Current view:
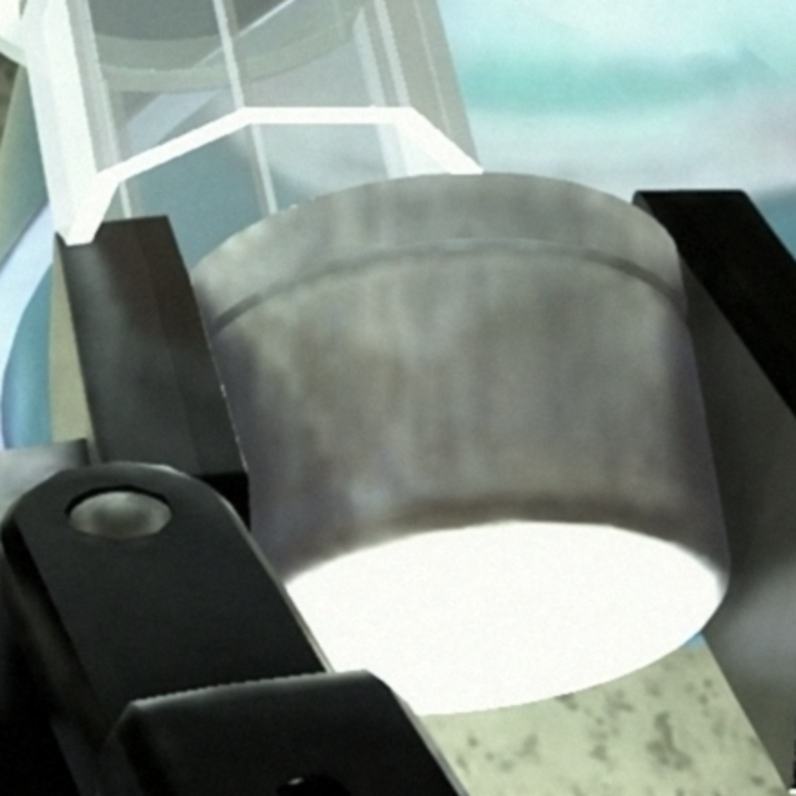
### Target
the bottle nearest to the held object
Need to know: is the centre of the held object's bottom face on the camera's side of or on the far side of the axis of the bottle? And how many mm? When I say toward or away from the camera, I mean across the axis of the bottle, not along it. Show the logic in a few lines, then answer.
Leading end at (421,294), bottle at (270,218)
Gap along the axis ≈ 5.6 mm
Pushed straight on, it lands at (402,217)
Its miss has a component of 28.6 px away from the camera
Scale that way ≈ 7.58 px/mm
Offset = 28.6 / 7.58 = 3.8 mm
Final answer: far side, 3.8 mm

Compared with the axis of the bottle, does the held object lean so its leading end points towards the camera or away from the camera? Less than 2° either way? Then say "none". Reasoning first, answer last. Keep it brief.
If it were straight, the held object would be seen about 64° from end-on
It's seen about 64° from end-on
Its tail end leans 64 - 64 = 0°
Final answer: none

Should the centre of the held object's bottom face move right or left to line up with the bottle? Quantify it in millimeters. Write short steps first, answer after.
Leading end at (421,294), bottle at (270,218)
Gap along the axis ≈ 5.6 mm
Pushed straight on, it lands at (402,217)
Its miss has a component of 128.8 px right
Scale that way ≈ 16.0 px/mm
Offset = 128.8 / 16.0 = 8.0 mm
Final answer: left, 8.0 mm

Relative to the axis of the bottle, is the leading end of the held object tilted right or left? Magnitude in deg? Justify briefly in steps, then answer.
Leading end at (421,294)
20 mm back along its center line: (465,598)
If it were straight, that would be at (494,593)
The difference has a component of 29.2 px left
At about 17.19 px/mm, that's 29.2 / 17.19 = 1.7 mm
Its tail end leans asin(1.7 / 20) = 5° that way, so its leading end points right
Final answer: right, 5°
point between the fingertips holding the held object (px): (395,343)
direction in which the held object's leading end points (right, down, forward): [-0.08, -0.87, 0.49]
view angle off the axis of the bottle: 61°
